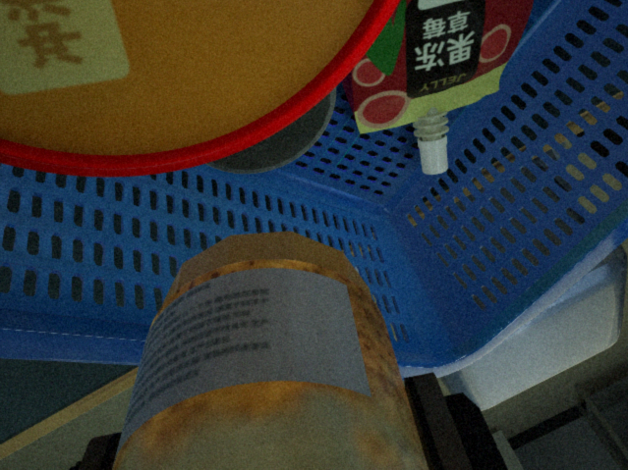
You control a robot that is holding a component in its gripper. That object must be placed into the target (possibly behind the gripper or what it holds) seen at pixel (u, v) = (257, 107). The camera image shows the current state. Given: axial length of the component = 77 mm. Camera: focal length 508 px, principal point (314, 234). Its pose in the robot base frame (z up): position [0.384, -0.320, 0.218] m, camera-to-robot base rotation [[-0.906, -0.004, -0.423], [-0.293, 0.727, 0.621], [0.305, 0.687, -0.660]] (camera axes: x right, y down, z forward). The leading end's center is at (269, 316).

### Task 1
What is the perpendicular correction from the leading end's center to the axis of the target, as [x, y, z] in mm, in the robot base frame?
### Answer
[-13.9, -19.6, 0.0]

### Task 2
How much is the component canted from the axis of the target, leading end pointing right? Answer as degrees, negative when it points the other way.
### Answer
10

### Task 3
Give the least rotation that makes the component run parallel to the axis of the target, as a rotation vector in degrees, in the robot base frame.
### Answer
[-8, -16, 0]

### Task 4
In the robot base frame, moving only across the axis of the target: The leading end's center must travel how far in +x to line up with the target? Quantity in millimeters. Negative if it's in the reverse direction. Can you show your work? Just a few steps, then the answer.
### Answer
Move right ≈ 21.7 mm, along [-0.88, -0.48, 0.00]
Move away from the camera ≈ -10.5 mm, along [-0.48, 0.88, 0.00]
x: 21.7 × -0.88 + -10.5 × -0.48 = -14.1 mm
Answer: -14.1

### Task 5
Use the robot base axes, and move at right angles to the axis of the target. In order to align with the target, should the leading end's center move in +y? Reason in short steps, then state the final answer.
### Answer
Move right ≈ 21.7 mm, along [-0.88, -0.48, 0.00]
Move away from the camera ≈ -10.5 mm, along [-0.48, 0.88, 0.00]
y: 21.7 × -0.48 + -10.5 × 0.88 = -19.7 mm
Answer: no

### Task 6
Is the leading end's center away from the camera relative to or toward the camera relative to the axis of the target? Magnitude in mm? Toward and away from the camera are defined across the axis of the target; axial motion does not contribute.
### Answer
away, 10.5 mm

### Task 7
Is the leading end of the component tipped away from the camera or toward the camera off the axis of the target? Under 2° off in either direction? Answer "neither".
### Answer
away

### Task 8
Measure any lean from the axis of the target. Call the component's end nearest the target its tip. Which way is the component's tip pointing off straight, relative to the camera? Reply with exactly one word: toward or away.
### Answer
away
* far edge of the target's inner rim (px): (275, 164)
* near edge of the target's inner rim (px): (233, 34)
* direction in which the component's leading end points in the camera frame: [-0.09, -0.55, 0.83]
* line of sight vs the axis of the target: 33°
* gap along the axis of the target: 92.6 mm
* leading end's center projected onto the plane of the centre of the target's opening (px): (215, 144)
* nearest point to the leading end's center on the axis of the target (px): (330, 271)
